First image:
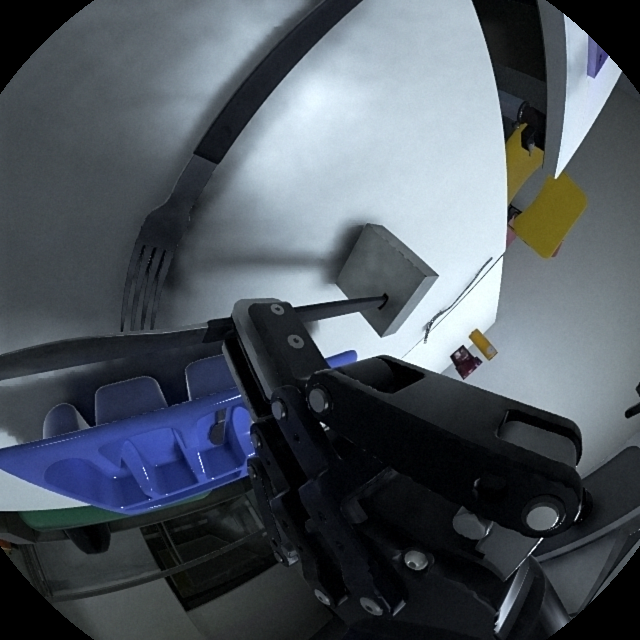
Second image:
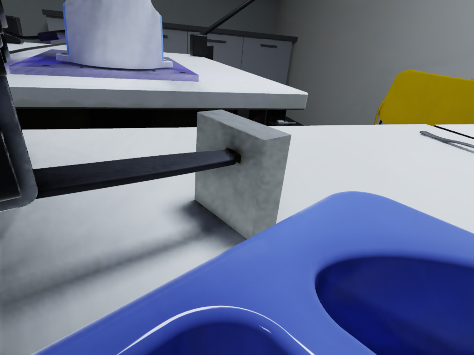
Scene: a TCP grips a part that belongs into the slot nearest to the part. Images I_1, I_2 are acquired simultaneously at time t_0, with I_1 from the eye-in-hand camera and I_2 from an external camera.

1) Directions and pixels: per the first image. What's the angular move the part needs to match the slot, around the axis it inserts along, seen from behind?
13.5 degrees counterclockwise
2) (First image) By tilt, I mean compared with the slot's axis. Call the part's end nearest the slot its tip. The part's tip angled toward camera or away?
away
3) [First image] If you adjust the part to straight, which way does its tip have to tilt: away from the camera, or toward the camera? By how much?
Toward the camera, 5.1 degrees
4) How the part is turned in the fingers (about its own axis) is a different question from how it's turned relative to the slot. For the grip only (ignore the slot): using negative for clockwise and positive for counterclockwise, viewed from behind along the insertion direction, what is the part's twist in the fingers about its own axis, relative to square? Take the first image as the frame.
-13.3°
